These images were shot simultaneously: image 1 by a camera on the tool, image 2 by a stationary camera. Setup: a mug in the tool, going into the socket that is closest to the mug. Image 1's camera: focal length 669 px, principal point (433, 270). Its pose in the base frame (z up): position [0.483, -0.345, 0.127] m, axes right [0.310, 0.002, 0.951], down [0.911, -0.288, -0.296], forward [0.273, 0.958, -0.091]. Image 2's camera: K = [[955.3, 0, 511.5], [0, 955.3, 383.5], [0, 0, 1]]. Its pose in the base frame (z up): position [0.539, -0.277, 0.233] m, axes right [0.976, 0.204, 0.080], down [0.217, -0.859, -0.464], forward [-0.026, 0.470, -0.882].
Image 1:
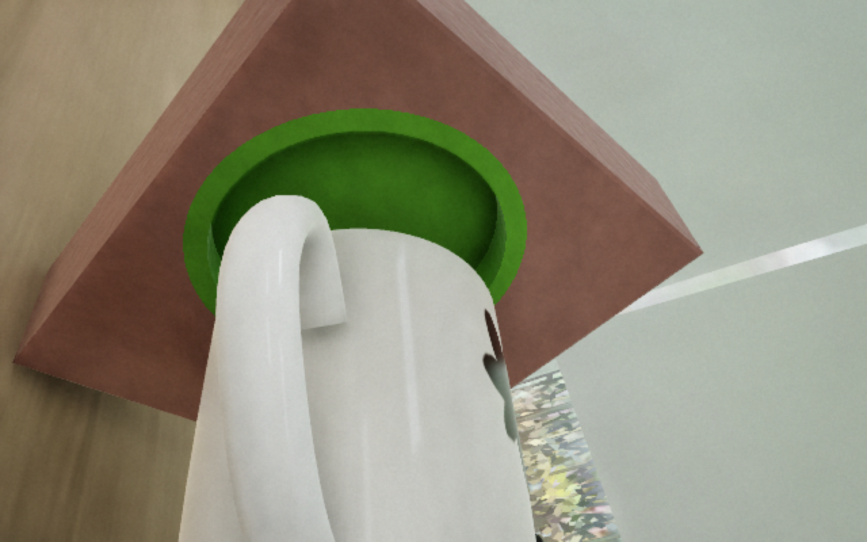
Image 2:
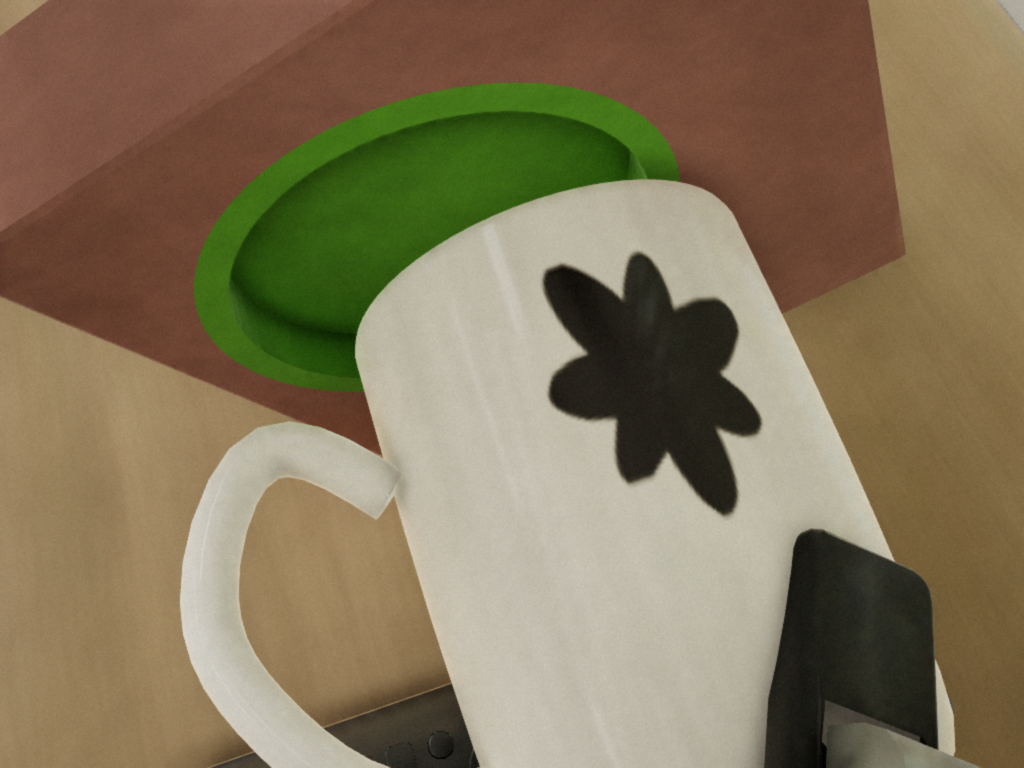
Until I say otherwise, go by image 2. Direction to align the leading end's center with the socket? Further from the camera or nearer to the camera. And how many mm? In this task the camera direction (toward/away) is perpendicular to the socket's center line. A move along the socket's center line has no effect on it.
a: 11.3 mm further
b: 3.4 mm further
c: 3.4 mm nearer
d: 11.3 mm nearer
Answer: d
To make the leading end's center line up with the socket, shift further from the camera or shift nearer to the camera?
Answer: Nearer
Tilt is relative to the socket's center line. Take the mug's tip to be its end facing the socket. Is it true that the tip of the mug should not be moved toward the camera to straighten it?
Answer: Yes
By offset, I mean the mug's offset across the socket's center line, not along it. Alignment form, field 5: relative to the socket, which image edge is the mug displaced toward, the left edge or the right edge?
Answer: Right edge
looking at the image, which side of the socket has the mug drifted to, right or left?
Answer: right
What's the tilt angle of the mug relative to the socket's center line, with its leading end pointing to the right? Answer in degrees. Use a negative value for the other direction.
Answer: -1
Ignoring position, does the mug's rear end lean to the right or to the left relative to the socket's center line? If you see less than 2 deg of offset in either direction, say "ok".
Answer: ok
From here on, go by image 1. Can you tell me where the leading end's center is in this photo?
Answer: (359, 325)
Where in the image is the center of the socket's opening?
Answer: (361, 258)
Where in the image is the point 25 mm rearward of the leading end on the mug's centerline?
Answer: (359, 408)
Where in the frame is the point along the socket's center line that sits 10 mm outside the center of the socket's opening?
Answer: (364, 286)
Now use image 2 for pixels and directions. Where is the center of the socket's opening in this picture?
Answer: (448, 267)
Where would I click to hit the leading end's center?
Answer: (546, 299)
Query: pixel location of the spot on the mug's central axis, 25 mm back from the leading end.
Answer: (593, 424)
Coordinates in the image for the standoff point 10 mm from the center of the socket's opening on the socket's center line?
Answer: (464, 316)
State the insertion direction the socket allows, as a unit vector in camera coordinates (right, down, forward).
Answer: [-0.29, -0.86, 0.42]
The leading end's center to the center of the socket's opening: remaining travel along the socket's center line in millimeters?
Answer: 5.8 mm
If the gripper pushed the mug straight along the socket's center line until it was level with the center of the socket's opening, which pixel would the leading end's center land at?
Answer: (536, 273)
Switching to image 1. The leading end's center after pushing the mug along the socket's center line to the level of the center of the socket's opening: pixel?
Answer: (357, 308)
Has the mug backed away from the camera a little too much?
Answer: Yes
